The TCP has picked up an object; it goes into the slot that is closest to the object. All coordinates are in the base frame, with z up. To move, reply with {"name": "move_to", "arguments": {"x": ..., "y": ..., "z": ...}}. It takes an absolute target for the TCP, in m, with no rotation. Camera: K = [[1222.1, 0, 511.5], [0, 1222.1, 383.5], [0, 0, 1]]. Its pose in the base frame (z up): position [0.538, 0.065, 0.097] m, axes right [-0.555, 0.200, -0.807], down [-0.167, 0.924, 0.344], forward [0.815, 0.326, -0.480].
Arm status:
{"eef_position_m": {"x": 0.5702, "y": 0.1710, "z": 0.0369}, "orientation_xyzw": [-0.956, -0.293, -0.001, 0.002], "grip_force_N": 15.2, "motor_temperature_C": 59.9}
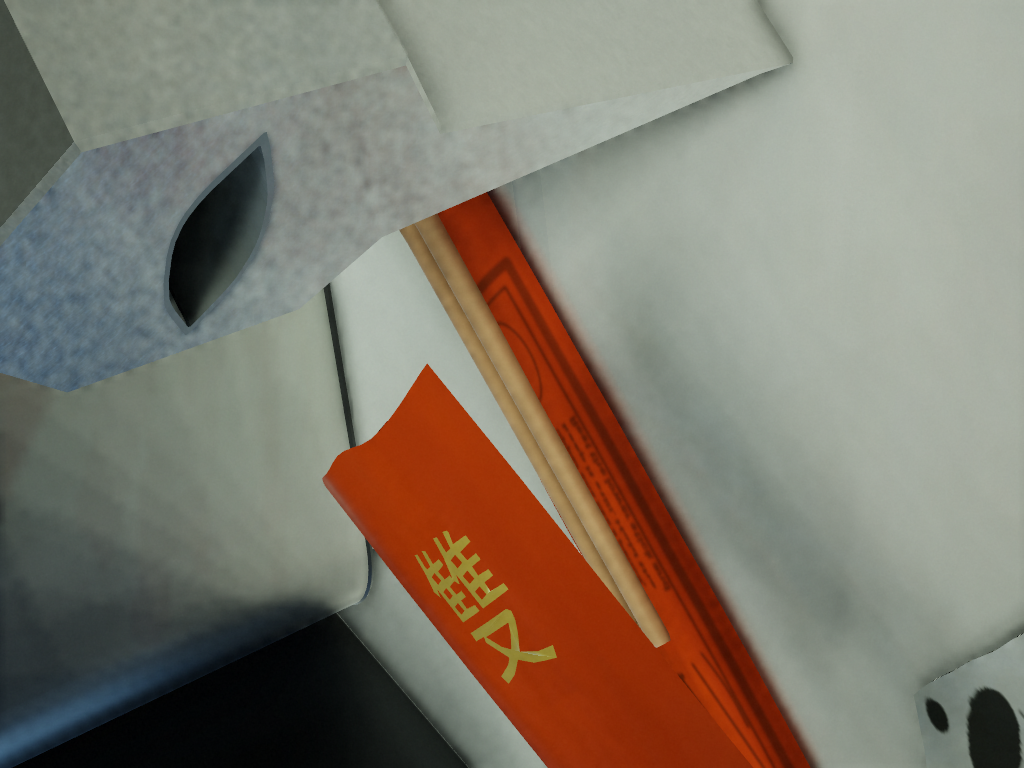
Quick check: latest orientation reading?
[-0.956, -0.293, -0.001, 0.002]
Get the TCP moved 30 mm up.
{"name": "move_to", "arguments": {"x": 0.5702, "y": 0.1710, "z": 0.0669}}
